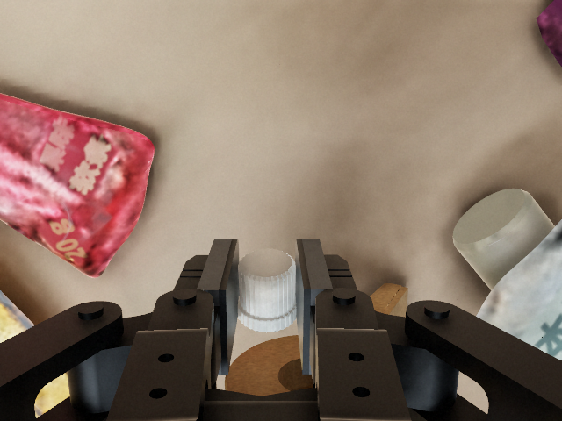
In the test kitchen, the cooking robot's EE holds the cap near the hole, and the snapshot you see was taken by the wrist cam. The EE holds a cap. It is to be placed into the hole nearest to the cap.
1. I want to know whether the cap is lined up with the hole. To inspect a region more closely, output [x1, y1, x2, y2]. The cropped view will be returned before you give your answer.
[140, 131, 430, 421]
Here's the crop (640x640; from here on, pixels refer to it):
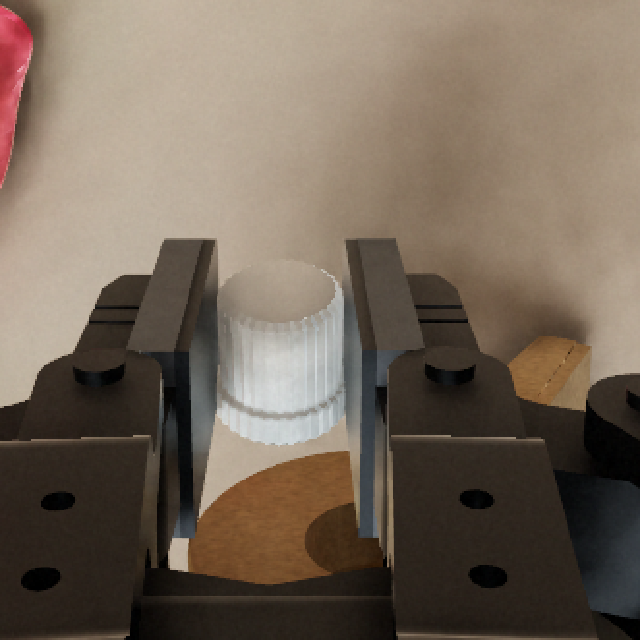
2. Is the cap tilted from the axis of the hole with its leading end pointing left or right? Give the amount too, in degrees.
1° left
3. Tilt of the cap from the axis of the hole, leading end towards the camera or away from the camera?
Away
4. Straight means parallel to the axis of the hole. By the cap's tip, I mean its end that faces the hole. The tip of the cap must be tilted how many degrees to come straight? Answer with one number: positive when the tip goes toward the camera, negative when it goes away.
+14°
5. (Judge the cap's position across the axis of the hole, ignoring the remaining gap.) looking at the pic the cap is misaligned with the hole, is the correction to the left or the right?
to the right
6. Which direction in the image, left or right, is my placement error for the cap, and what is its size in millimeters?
Left, 13.7 mm
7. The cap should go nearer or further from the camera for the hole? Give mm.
Further, 3.4 mm.
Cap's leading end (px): (282, 402)
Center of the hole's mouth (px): (382, 540)
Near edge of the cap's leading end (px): (279, 449)
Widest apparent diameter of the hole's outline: 156 px
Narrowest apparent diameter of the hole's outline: 86 px
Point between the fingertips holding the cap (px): (280, 328)
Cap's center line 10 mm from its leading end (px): (281, 341)
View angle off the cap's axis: 51°
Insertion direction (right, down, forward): [0.01, 0.97, 0.26]
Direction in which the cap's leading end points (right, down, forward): [-0.01, 0.88, 0.48]
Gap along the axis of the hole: 22.6 mm
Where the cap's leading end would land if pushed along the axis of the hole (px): (284, 553)
